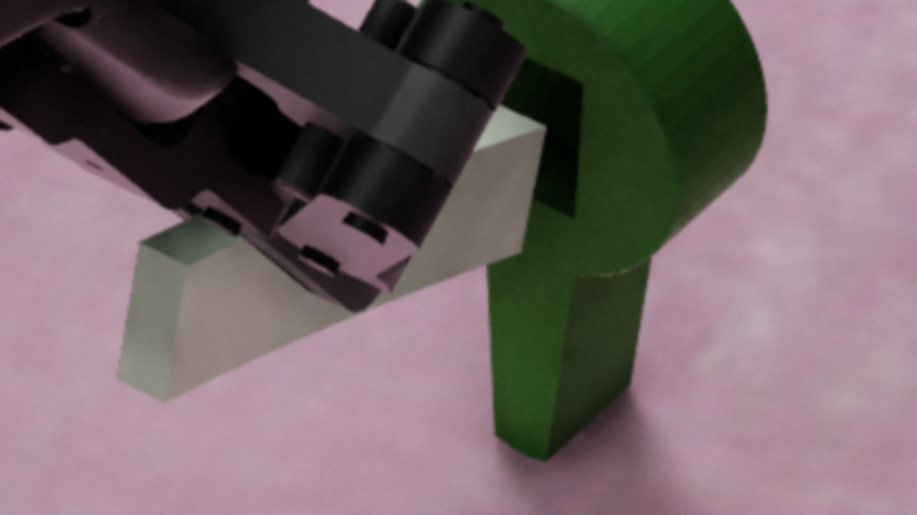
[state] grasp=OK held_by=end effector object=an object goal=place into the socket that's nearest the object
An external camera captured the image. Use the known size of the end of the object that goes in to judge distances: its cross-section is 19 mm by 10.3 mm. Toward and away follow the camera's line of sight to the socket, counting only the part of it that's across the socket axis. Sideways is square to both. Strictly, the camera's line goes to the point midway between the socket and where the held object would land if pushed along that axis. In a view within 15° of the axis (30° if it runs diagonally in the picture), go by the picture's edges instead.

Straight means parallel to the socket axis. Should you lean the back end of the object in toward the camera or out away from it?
away
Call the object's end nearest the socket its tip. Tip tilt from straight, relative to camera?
14° away from the camera.
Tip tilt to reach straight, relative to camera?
14° toward the camera.
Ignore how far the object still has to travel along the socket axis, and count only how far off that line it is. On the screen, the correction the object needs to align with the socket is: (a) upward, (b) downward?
(a) upward
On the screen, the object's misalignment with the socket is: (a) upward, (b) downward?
(b) downward
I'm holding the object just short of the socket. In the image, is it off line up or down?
down
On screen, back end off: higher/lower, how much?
Higher, 11°
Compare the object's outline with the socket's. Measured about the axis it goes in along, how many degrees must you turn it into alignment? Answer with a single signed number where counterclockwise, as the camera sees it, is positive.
-2 degrees
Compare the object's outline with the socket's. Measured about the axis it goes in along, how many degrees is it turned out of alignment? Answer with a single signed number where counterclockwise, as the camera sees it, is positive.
+2 degrees
